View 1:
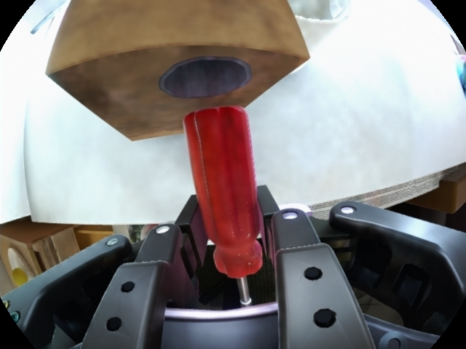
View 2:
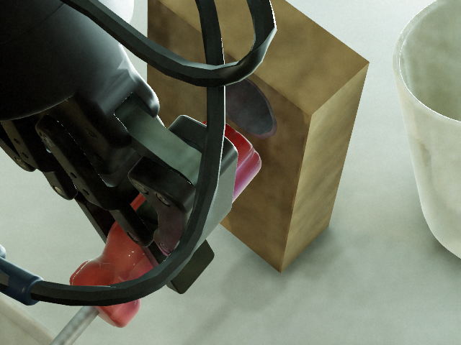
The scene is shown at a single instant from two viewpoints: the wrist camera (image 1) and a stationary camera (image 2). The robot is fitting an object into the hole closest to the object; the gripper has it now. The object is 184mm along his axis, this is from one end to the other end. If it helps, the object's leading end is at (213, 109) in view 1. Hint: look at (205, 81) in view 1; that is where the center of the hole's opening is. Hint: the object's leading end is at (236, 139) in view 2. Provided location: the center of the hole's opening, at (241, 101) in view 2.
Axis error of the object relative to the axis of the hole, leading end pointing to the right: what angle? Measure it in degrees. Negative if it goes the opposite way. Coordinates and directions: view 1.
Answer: -1

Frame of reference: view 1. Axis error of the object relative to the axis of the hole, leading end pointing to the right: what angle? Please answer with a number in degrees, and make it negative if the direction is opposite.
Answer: -1

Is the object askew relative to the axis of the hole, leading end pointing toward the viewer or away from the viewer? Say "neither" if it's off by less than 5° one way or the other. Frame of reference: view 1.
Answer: toward

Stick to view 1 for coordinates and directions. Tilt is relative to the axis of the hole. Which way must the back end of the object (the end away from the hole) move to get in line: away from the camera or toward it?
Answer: Toward it

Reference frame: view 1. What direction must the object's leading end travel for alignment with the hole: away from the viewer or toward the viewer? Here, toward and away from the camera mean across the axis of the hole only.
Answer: toward

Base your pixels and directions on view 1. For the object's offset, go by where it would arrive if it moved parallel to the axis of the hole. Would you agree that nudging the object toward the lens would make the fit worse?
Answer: No
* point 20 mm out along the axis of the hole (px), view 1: (211, 130)
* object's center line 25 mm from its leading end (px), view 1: (222, 162)
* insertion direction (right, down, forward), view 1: [-0.14, -0.99, -0.07]
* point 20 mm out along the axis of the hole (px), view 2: (206, 132)
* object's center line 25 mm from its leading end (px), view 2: (196, 185)
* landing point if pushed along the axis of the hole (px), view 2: (249, 128)
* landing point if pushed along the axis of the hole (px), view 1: (211, 93)

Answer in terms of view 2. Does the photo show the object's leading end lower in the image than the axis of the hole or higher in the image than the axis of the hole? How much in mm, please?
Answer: 10 mm lower

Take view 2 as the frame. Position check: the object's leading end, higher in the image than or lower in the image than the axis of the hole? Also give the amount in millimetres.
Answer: 10 mm lower
